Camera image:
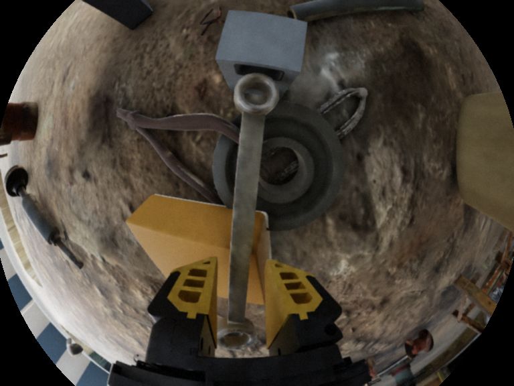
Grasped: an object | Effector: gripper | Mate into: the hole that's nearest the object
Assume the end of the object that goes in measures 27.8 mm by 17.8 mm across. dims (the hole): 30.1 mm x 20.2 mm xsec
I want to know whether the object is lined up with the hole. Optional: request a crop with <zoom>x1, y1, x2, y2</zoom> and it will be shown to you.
<zoom>130, 10, 360, 240</zoom>
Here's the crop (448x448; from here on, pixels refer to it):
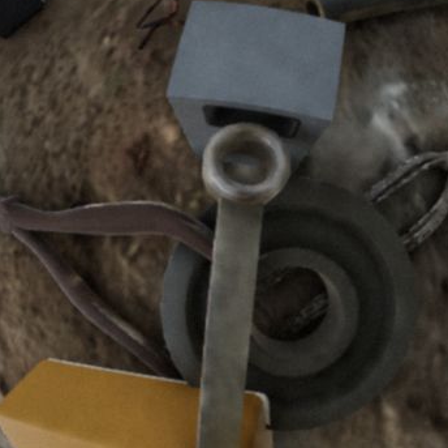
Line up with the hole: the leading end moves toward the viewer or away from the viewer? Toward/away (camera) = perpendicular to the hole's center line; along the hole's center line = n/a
Away
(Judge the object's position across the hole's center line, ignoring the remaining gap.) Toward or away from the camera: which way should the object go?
Away from the camera
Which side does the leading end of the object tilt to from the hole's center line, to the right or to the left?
Left
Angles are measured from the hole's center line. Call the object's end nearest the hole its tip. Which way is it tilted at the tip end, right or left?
left
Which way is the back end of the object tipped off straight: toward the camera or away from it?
The back end is tipped toward the camera.
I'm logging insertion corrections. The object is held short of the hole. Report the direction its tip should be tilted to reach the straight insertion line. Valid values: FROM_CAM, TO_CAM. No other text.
TO_CAM
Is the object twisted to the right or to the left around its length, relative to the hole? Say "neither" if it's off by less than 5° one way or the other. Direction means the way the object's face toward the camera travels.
Right
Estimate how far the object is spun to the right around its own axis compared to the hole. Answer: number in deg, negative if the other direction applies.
8
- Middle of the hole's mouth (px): [251, 121]
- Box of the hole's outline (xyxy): [206, 105, 298, 137]
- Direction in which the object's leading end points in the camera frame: [0.08, -0.99, -0.15]
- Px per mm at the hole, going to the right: 2.9
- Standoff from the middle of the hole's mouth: 4.6 mm
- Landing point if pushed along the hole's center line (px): [250, 119]
